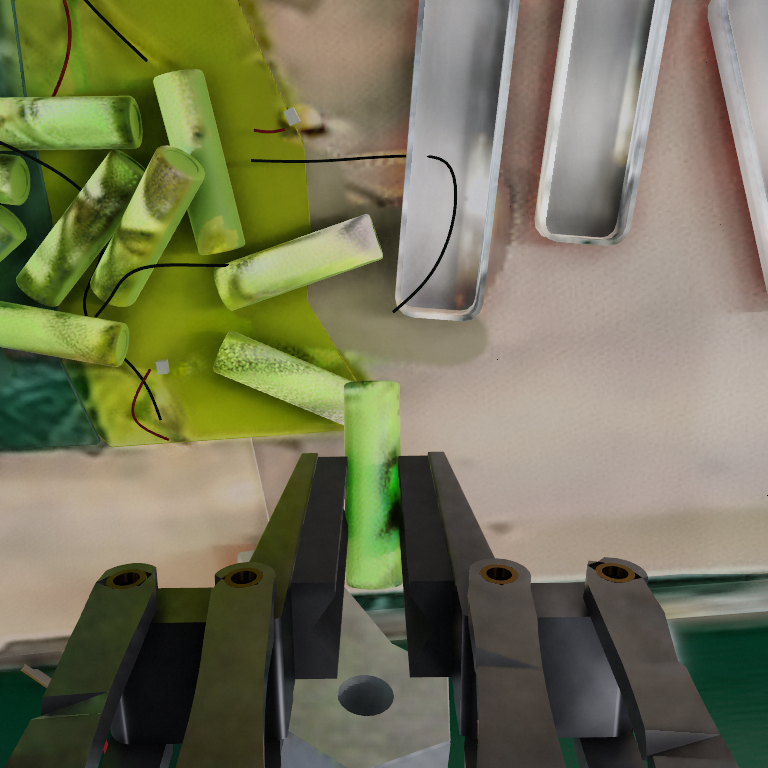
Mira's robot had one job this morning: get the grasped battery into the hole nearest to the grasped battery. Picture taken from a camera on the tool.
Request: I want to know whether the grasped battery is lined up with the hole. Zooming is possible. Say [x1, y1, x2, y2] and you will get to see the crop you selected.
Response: [130, 318, 580, 768]
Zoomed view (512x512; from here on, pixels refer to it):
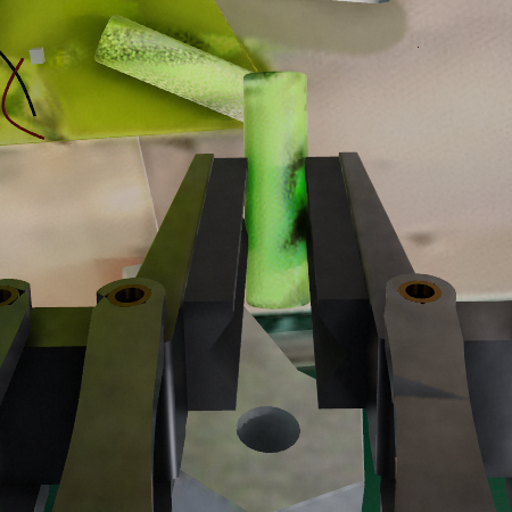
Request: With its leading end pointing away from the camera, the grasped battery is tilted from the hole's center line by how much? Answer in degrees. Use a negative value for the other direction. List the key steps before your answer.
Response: If it were straight, the grasped battery would be seen about 57° from end-on
It's seen about 79° from end-on
Its back end leans 79 - 57 = 22° further from the camera, so its leading end points nearer to the camera
Answer: -22
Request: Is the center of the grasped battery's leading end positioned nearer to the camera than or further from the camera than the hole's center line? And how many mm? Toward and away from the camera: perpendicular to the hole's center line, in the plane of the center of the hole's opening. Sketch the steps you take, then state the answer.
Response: Leading end at (278, 303), hole at (268, 428)
Gap along the axis ≈ 34.4 mm
Pushed straight in, it lands at (269, 428)
Its miss has a component of 0.7 px further from the camera
Scale that way ≈ 3.03 px/mm
Offset = 0.7 / 3.03 = 0.2 mm
Answer: further, 0.2 mm
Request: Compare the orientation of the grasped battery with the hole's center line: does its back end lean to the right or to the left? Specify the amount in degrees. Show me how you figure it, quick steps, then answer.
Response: Leading end at (278, 303)
50 mm back along its center line: (275, 82)
If it were straight, that would be at (293, 94)
The difference has a component of 20.7 px to the left
At about 4.57 px/mm, that's 20.7 / 4.57 = 4.5 mm
Its back end leans asin(4.5 / 50) = 5° that way, so its leading end points to the right
Answer: left, 5°
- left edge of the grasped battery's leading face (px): (245, 303)
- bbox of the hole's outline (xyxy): [236, 406, 299, 452]
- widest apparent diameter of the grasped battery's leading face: 66 px
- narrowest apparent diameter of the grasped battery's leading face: 13 px
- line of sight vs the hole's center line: 49°
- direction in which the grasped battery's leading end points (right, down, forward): [0.02, 1.00, -0.09]
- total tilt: 23°
